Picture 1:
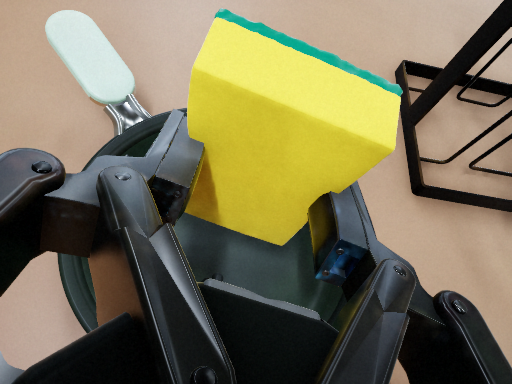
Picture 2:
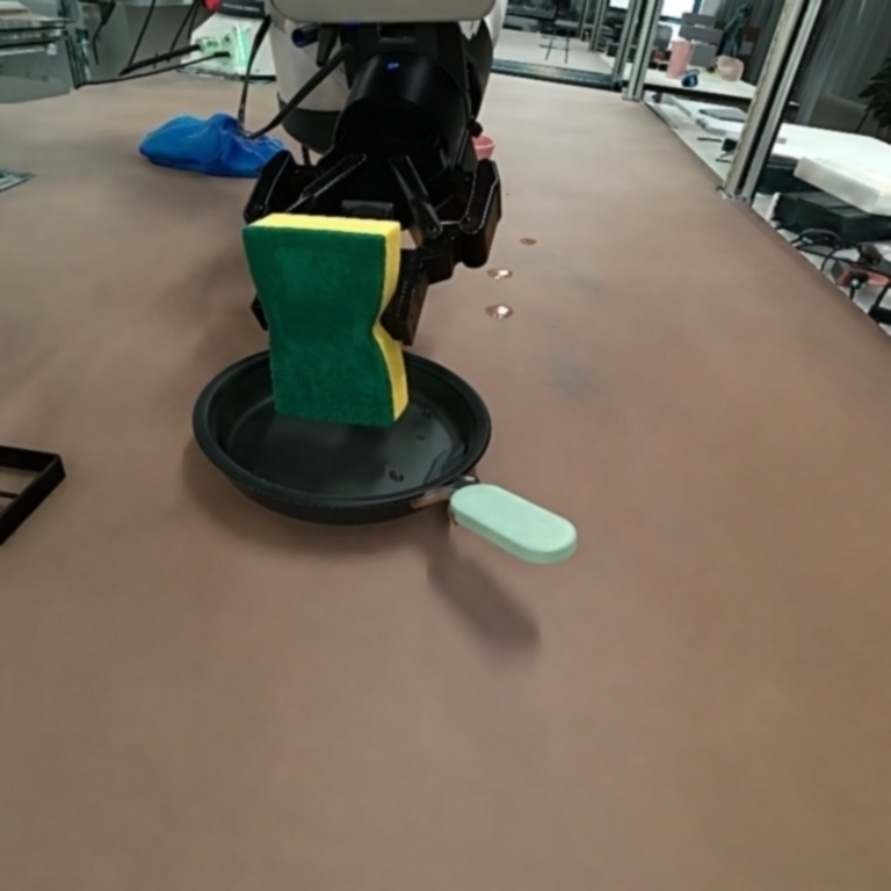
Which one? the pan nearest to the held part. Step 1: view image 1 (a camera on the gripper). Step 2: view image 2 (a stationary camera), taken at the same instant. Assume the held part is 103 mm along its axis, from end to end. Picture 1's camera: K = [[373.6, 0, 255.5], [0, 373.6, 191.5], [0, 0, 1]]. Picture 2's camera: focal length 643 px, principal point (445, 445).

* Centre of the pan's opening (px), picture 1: (224, 223)
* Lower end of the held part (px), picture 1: (236, 207)
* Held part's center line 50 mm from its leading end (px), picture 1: (266, 162)
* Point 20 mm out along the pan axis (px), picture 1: (228, 207)
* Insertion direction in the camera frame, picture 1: [-0.19, 0.47, 0.86]
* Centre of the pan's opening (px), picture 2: (348, 408)
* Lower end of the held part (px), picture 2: (335, 410)
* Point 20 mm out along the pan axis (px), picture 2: (349, 377)
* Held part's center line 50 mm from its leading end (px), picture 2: (326, 326)
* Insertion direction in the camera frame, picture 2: [-0.11, 0.80, 0.58]
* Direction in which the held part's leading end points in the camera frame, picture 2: [0.00, 0.83, 0.56]
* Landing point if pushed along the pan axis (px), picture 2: (335, 415)
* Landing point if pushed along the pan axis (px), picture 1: (235, 209)
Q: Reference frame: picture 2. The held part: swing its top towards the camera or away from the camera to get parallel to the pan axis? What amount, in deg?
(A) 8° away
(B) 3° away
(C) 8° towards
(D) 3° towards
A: D
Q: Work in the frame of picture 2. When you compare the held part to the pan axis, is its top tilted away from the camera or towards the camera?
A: Away
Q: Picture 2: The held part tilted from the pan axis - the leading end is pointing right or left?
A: Right
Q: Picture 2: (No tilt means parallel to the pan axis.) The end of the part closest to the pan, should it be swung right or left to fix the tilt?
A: It should be swung left.
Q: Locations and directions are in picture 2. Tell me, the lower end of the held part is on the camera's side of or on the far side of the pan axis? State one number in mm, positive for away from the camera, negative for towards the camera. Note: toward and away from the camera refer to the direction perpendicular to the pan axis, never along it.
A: -8.0
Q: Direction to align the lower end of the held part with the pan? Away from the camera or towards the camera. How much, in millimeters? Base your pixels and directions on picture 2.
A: Away, 8.0 mm
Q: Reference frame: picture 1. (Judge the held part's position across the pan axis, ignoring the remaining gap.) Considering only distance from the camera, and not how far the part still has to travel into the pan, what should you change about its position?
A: Move it closer to the camera
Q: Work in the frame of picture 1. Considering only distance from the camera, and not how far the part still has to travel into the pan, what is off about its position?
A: It is too far from the camera
